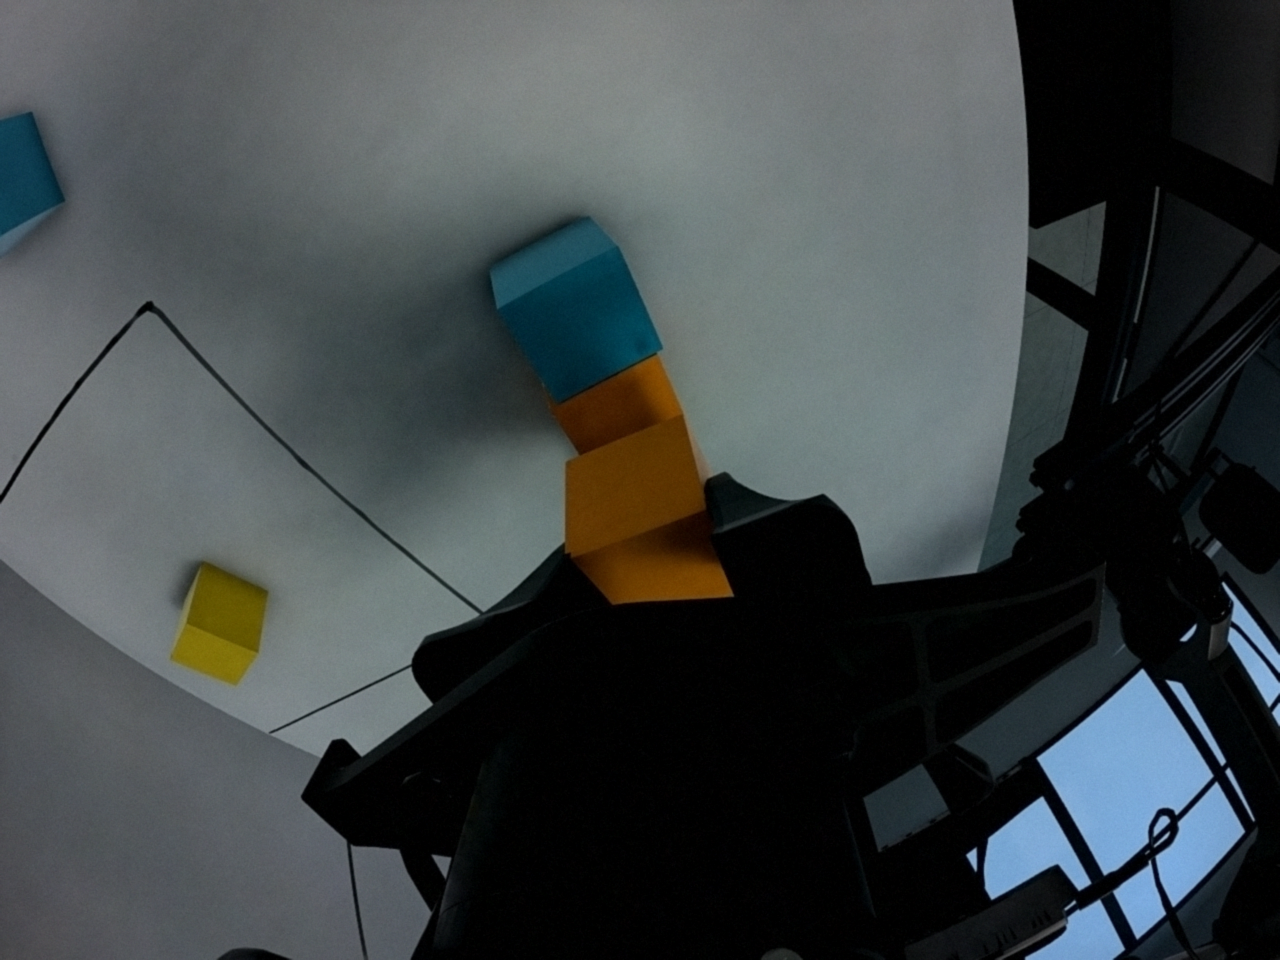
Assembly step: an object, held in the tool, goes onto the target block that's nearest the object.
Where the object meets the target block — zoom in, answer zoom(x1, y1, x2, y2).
zoom(440, 320, 760, 640)
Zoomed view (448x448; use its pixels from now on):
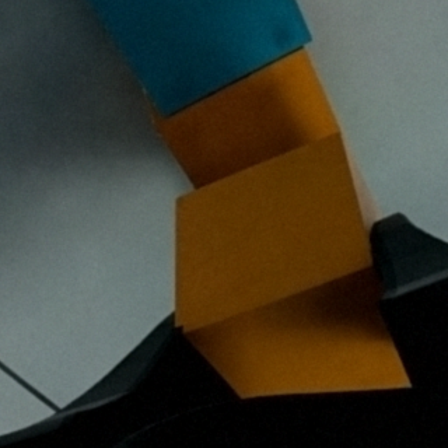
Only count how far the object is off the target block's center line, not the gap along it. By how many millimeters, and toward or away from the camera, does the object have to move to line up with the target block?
6.5 mm toward the camera.
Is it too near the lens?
No
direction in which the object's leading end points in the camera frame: [-0.09, -0.68, 0.73]
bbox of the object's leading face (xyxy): [174, 130, 396, 300]
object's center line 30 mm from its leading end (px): [306, 321]
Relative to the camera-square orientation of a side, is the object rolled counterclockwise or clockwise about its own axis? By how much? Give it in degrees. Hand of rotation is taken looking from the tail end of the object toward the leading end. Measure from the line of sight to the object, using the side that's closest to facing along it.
counterclockwise, 17 degrees
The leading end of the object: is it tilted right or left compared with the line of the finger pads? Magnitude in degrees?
right, 2 degrees
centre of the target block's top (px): [260, 144]
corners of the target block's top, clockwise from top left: [152, 125], [305, 45], [355, 162], [222, 231]
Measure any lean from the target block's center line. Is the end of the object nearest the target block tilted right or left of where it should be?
right
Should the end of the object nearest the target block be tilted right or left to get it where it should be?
left
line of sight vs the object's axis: 44 degrees
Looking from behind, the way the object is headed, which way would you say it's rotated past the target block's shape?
Counterclockwise.
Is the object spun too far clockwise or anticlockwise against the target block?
anticlockwise
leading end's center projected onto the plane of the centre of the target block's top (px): [263, 165]
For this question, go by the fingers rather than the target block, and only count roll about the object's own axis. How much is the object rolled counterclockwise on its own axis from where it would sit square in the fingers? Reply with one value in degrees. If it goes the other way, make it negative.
2
